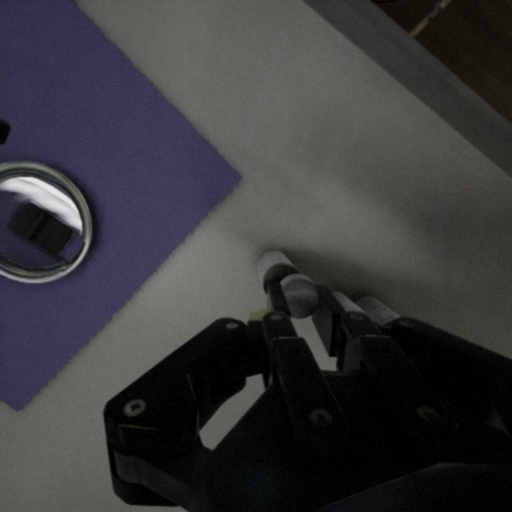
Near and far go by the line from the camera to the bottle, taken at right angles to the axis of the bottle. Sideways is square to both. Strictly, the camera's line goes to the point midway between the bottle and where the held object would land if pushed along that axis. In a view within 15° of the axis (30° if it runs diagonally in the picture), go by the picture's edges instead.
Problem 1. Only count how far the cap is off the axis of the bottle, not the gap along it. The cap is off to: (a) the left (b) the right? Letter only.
b
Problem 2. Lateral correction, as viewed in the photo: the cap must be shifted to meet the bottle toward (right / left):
Left
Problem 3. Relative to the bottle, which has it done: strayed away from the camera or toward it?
away
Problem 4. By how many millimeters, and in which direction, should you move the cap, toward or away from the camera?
2.9 mm toward the camera
